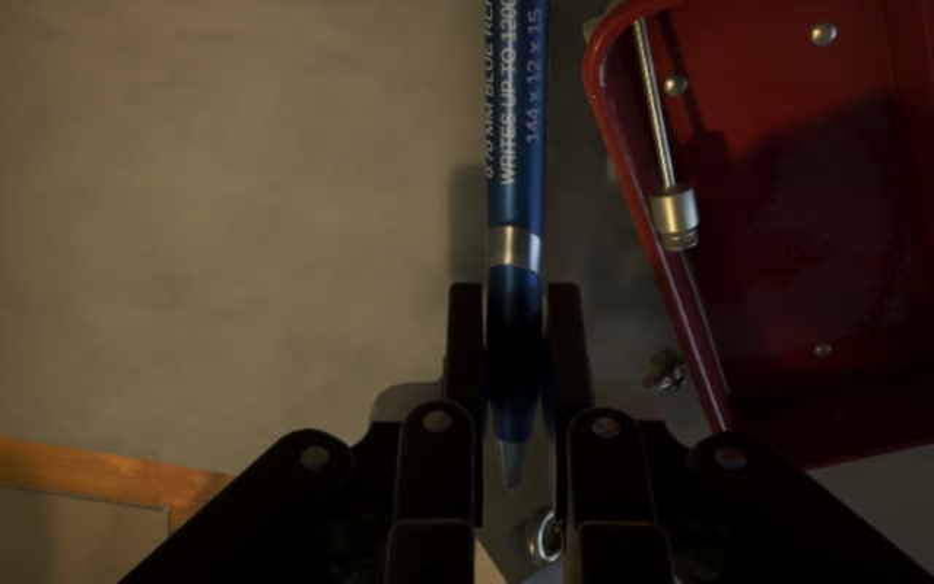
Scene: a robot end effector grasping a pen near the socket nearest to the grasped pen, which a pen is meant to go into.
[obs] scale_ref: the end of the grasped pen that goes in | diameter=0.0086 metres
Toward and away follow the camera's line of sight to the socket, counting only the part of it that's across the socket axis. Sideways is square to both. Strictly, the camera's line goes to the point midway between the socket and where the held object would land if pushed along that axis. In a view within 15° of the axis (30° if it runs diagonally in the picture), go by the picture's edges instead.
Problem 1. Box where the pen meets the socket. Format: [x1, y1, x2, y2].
[330, 304, 610, 584]
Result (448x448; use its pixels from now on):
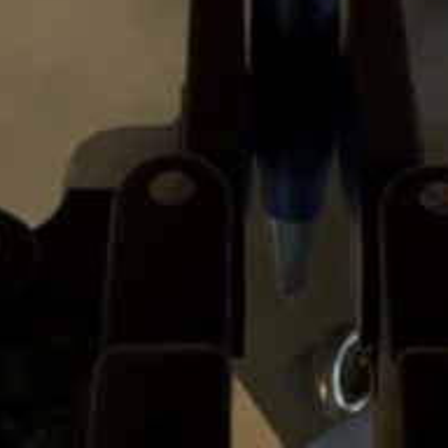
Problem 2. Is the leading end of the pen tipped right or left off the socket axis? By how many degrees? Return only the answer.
Left, 26 deg
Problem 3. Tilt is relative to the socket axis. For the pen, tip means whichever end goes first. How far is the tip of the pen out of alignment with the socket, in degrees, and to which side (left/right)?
26 degrees, left
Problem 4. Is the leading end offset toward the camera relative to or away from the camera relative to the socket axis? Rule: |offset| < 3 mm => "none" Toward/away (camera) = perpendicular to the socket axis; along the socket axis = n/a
Away
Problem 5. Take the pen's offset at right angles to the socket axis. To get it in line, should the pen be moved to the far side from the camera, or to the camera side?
To the camera side, 6.4 mm.
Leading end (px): (291, 295)
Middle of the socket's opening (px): (318, 371)
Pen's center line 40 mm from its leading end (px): (295, 33)
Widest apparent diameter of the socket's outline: 78 px
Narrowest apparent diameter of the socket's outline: 56 px
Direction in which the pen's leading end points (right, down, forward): [0.01, 0.89, 0.45]
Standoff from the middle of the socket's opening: 7.8 mm
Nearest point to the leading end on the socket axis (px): (293, 334)
